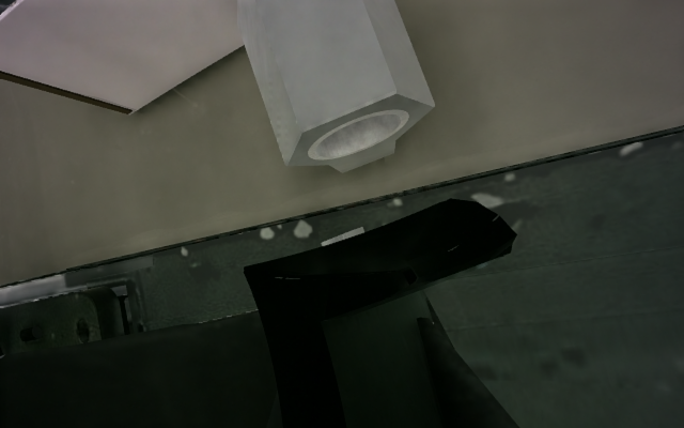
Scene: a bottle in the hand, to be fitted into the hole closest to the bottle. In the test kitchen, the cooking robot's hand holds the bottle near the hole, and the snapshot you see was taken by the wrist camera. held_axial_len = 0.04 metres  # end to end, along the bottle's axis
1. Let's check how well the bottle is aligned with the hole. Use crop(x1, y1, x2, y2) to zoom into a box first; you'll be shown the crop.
crop(150, 0, 460, 310)
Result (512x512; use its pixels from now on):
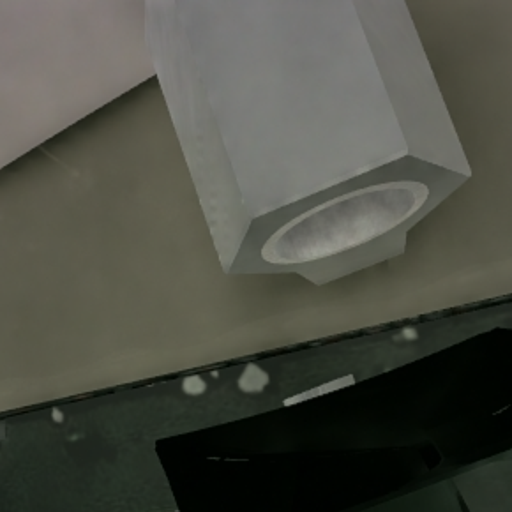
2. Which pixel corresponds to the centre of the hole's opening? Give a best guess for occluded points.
(344, 227)
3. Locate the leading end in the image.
(317, 387)
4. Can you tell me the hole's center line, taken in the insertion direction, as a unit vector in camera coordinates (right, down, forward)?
[-0.33, -0.94, 0.08]
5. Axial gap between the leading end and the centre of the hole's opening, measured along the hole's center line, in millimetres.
23.0 mm
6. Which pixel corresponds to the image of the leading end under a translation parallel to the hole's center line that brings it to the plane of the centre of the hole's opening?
(271, 255)
